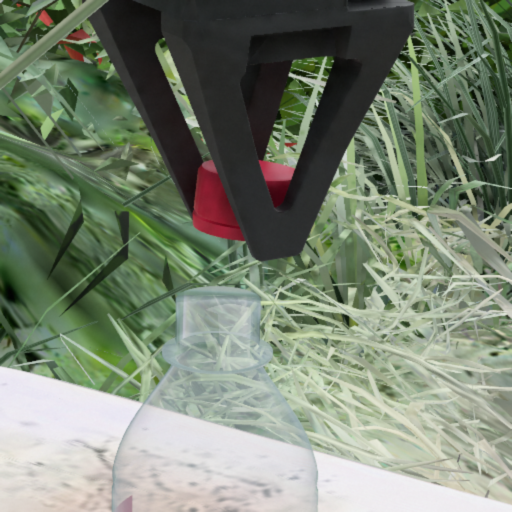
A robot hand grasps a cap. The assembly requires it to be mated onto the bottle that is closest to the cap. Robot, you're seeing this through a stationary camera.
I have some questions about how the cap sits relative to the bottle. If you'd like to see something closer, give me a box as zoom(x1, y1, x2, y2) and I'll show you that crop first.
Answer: zoom(170, 180, 380, 390)
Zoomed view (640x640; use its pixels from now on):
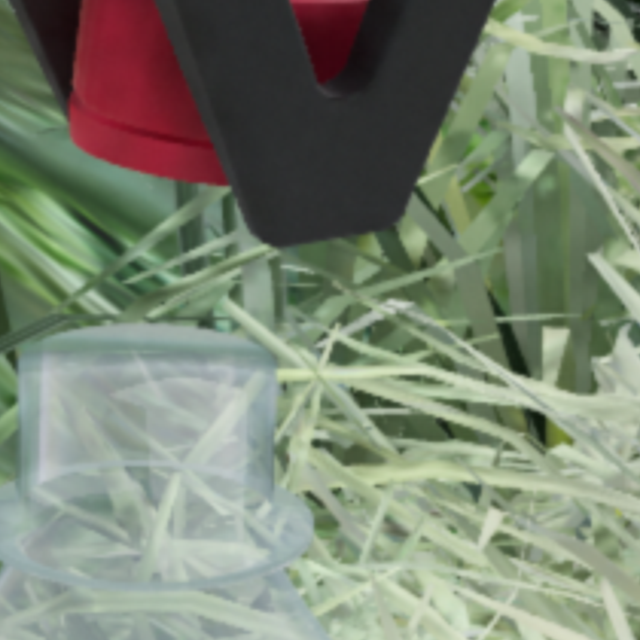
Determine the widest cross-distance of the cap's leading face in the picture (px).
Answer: 330 px
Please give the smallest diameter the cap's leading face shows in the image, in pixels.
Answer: 77 px
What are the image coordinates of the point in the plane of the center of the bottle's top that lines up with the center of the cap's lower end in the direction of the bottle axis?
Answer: [228, 348]
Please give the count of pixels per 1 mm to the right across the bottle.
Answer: 10.4
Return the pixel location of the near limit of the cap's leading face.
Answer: [234, 187]
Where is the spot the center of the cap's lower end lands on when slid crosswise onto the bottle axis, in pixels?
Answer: [150, 161]
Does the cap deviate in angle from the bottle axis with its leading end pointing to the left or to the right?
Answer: left
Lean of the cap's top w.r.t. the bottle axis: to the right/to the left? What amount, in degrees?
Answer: right, 4 degrees
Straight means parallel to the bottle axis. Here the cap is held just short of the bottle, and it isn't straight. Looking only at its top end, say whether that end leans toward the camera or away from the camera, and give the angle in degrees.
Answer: Away from the camera, 3°
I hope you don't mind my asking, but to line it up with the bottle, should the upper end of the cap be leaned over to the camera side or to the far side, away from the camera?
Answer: Camera side
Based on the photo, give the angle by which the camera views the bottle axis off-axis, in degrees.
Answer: 71 degrees
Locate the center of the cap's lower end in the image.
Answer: [233, 147]
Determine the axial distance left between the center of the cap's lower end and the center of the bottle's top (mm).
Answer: 20.4 mm
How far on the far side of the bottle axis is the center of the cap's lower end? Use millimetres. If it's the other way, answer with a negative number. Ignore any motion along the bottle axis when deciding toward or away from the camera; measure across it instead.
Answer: 5.2
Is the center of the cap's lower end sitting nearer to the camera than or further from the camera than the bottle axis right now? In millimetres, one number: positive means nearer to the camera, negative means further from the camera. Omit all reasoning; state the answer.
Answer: -5.2
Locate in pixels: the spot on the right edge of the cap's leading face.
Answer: [397, 162]
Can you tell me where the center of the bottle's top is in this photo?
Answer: [147, 364]
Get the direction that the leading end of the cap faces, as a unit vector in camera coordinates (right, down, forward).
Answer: [-0.10, 0.96, 0.25]
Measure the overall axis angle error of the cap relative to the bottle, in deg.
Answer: 5 degrees
